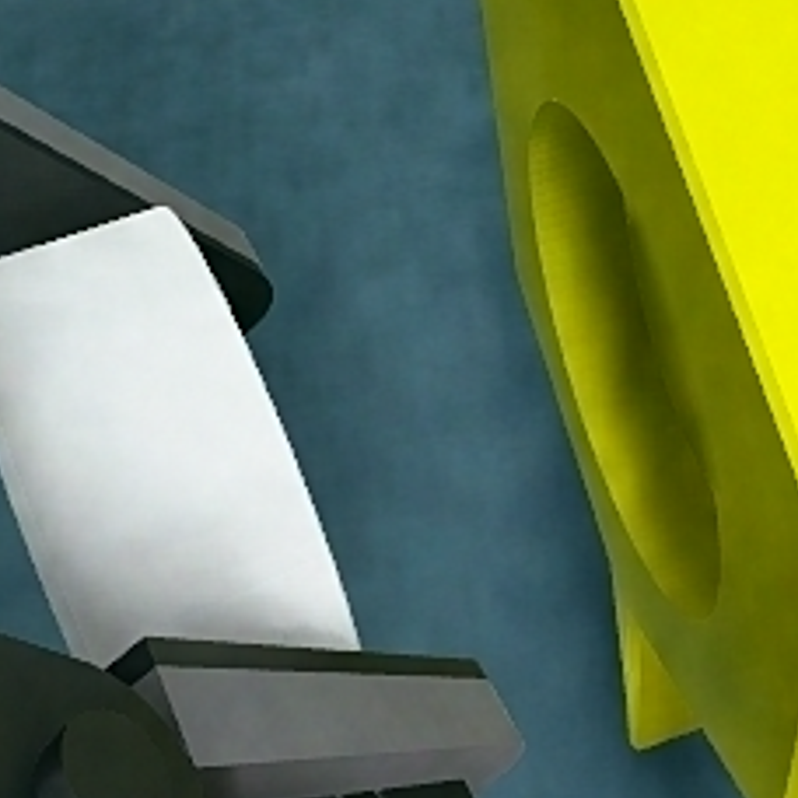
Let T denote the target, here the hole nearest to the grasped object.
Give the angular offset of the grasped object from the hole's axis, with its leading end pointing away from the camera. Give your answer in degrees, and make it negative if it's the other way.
12

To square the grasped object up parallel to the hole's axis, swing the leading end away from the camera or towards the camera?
Towards

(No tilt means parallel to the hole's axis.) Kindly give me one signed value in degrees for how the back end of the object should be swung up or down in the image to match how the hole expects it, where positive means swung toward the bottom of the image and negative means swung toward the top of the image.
-6°

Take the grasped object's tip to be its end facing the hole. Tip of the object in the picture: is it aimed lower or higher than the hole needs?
higher
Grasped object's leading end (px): [261, 465]
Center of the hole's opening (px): [610, 361]
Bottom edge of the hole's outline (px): [687, 618]
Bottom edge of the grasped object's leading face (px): [362, 720]
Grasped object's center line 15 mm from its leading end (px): [56, 549]
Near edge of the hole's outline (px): [678, 340]
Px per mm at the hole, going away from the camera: 2.6
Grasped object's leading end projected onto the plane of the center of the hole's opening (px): [611, 362]
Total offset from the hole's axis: 0 mm
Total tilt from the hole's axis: 13 degrees
